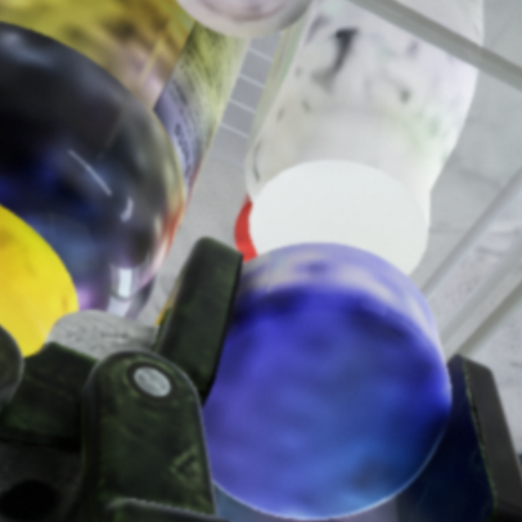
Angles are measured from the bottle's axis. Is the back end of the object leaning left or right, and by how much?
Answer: Right, 5.1°
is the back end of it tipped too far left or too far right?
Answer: right
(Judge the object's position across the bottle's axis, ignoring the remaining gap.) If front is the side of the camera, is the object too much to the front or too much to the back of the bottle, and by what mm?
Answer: Too much to the front, 9.6 mm.
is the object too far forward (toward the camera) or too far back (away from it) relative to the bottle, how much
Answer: too far forward, 9.6 mm
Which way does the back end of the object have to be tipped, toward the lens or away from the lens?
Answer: Away from the lens
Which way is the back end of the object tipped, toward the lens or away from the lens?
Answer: Toward the lens
